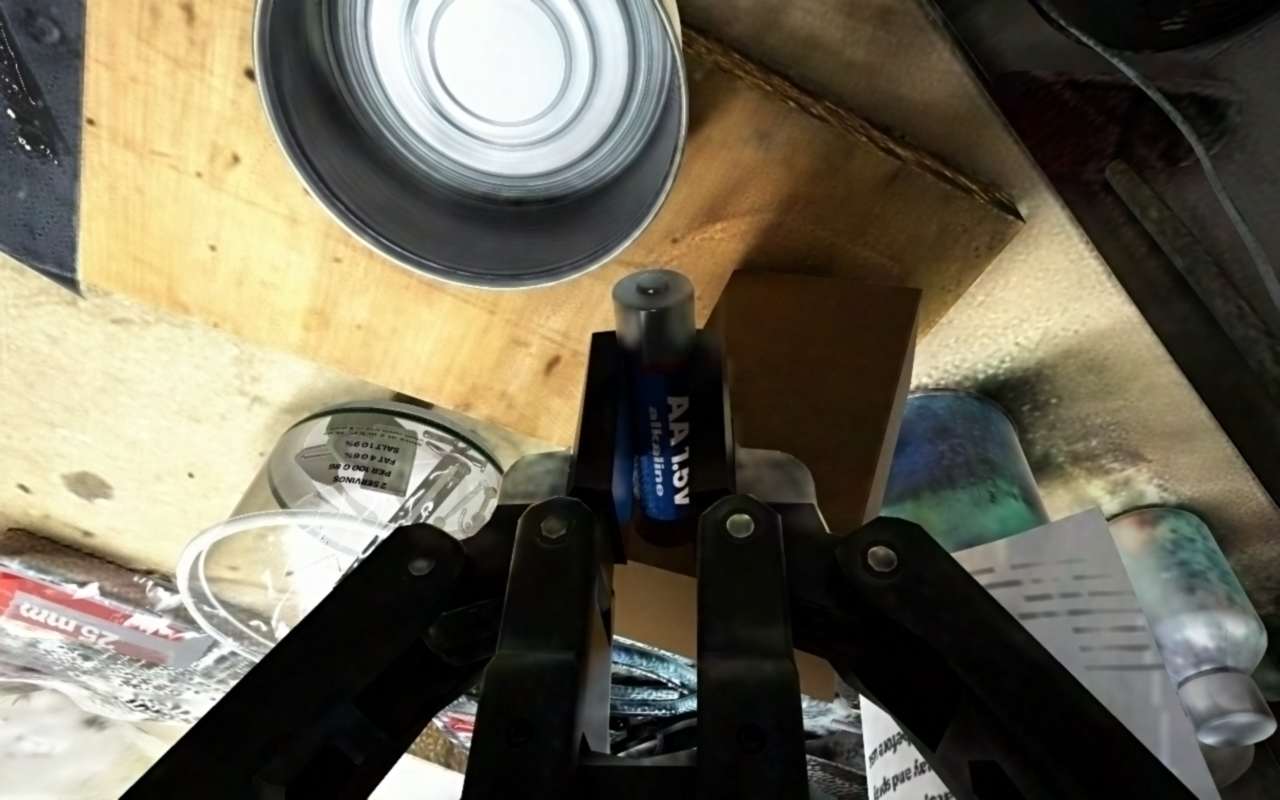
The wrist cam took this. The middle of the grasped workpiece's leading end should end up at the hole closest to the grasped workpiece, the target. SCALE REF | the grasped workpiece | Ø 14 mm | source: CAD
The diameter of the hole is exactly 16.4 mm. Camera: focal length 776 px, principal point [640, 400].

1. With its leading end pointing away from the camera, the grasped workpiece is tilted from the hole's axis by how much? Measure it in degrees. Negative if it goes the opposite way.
-7
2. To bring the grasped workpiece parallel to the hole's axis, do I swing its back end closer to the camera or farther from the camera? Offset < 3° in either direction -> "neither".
closer
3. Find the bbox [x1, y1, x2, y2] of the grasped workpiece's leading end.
[634, 474, 702, 521]
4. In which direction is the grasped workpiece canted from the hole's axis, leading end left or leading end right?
left
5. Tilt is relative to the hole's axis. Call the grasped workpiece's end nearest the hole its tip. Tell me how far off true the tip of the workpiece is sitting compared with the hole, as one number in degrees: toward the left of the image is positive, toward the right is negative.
5°
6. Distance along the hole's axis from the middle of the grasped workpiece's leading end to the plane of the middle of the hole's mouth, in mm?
3.5 mm
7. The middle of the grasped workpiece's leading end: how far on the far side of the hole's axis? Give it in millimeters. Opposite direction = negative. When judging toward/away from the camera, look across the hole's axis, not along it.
1.8
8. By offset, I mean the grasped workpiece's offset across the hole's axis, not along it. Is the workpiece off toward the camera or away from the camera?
away from the camera
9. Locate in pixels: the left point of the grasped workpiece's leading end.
[635, 501]
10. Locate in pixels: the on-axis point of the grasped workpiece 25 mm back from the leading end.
[661, 400]
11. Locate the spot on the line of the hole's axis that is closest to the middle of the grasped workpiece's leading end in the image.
[669, 503]
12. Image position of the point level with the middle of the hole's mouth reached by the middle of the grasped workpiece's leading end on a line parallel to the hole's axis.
[670, 507]
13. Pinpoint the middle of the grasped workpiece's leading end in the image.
[668, 497]
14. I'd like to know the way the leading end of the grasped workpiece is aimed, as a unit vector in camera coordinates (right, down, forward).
[0.08, 0.80, 0.60]
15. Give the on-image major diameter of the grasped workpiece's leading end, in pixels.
68
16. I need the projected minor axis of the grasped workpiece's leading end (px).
47
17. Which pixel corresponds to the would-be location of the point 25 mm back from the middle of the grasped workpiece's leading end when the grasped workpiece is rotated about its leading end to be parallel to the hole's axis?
[652, 412]
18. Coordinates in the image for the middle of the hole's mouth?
[671, 514]
